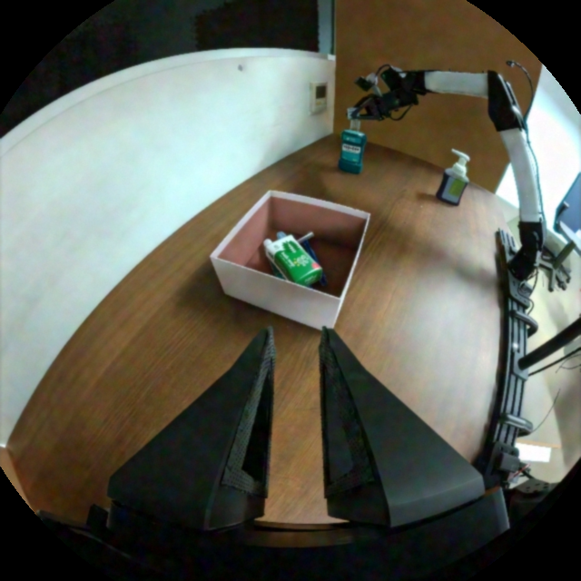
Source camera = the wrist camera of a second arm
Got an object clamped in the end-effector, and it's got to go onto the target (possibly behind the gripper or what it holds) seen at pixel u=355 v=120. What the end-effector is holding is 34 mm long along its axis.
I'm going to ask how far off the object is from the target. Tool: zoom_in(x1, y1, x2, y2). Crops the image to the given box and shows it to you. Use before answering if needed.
zoom_in(310, 70, 410, 170)
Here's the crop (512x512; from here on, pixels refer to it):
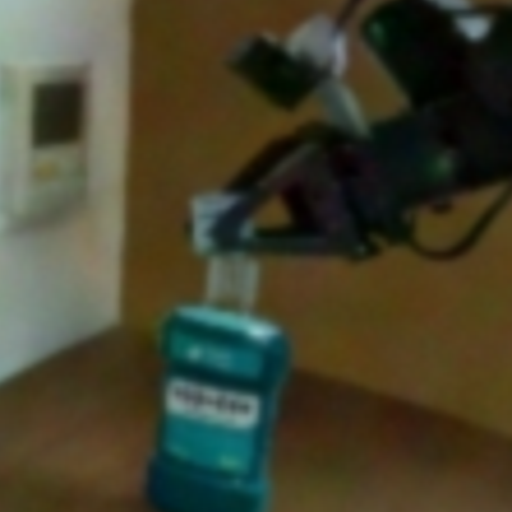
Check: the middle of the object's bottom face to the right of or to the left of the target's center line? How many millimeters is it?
Can't tell exactly from this view: somewhere between 11 mm left and 0 mm. A closer look or another angle would help.
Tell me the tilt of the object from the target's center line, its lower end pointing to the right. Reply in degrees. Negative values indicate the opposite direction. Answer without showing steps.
9.4
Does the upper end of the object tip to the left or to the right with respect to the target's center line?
Left
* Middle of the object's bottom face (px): [225, 252]
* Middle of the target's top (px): [234, 259]
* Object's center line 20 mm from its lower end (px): [222, 219]
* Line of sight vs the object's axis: 79.5°
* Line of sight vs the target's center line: 78.3°
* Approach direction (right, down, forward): [0.02, 0.58, 0.81]
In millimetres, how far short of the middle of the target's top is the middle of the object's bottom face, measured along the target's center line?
Unclear from this far: about 0 to 46 mm. A closer look would help.
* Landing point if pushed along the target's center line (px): [224, 258]
